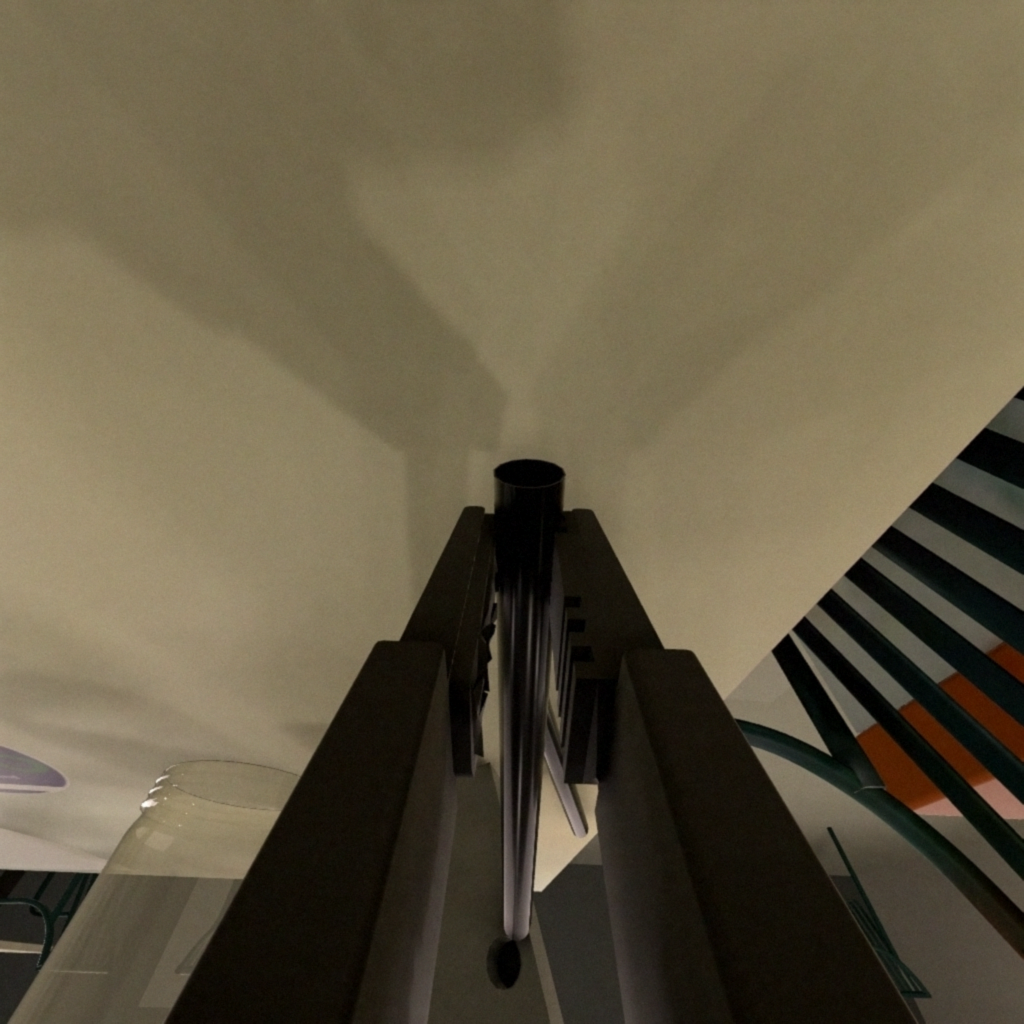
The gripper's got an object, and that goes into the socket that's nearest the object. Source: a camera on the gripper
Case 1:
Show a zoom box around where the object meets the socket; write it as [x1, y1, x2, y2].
[430, 794, 660, 1024]
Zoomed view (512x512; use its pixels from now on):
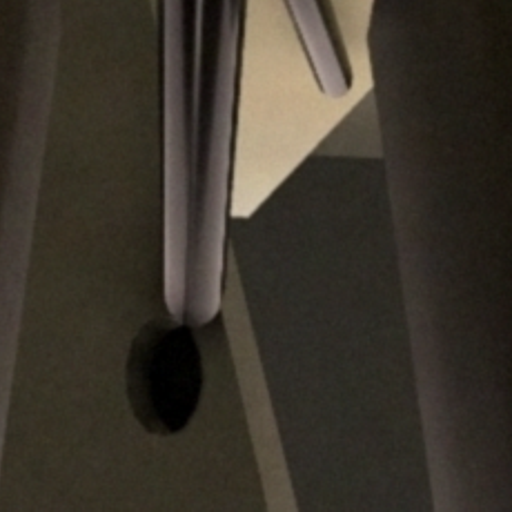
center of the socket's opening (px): (163, 373)
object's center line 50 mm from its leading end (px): (196, 165)
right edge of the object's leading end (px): (225, 282)
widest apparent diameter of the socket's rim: 121 px
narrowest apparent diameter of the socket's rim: 76 px
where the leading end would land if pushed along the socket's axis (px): (195, 282)
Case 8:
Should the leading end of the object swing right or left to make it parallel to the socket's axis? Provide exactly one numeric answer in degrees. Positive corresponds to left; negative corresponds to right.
-12.0
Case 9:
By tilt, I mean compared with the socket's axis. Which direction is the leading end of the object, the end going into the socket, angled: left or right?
left
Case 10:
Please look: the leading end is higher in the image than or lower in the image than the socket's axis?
higher
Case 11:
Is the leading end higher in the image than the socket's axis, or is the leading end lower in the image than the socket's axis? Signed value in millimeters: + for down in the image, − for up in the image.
-11
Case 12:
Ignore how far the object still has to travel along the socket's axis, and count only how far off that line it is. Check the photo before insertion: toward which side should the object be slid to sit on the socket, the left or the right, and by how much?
The left, 6 mm
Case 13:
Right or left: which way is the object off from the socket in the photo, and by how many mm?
Right, 6 mm
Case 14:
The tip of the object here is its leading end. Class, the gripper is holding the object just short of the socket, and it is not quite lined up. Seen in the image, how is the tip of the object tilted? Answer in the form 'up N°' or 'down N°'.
down 9.7°
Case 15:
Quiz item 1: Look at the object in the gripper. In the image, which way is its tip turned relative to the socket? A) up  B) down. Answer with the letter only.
B
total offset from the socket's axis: 12 mm
